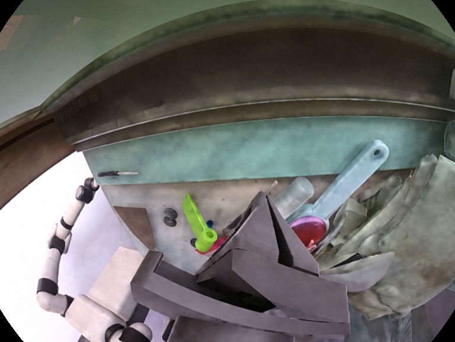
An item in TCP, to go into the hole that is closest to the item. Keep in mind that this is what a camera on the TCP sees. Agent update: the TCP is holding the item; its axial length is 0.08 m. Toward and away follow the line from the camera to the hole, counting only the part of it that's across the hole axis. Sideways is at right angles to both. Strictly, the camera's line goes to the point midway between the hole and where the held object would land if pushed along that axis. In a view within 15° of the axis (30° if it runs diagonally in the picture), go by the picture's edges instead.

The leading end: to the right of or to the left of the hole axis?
Right
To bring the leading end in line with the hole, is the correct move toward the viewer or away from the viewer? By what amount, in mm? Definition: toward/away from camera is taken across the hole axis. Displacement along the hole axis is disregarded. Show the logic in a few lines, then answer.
Leading end at (225, 231), hole at (209, 234)
Gap along the axis ≈ 21.2 mm
Pushed straight in, it lands at (217, 242)
Its miss has a component of 1.8 px toward the viewer
Scale that way ≈ 0.7 px/mm
Offset = 1.8 / 0.7 = 2.6 mm
Final answer: Away, 2.6 mm
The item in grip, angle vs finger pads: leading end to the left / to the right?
Left
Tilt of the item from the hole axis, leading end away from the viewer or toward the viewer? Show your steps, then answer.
Leading end at (225, 231)
50 mm back along its center line: (257, 207)
If it were straight, that would be at (249, 198)
The difference has a component of 2.2 px toward the viewer
At about 0.68 px/mm, that's 2.2 / 0.68 = 3.2 mm
Its back end leans asin(3.2 / 50) = 4° that way, so its leading end points away from the viewer
Final answer: Away
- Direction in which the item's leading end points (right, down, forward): [-0.54, 0.61, 0.58]
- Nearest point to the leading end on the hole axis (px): (217, 223)
